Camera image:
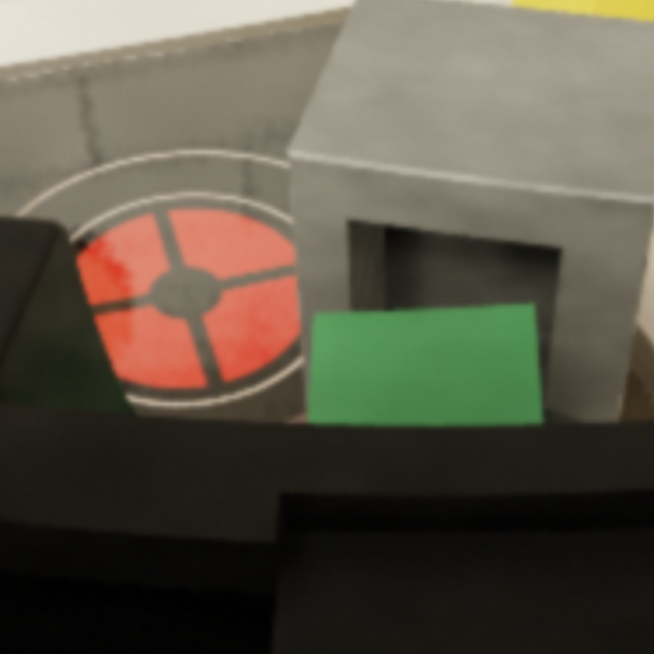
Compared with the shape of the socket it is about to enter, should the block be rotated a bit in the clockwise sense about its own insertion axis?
Yes

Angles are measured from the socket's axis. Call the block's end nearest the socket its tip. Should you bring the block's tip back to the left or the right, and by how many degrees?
The right, 12°

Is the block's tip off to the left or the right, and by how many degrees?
The left, 12°

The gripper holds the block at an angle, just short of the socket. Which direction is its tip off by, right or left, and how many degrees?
Left, 12 degrees

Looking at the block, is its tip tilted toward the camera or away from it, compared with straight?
toward

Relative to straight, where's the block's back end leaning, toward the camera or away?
It's leaning away from the camera.
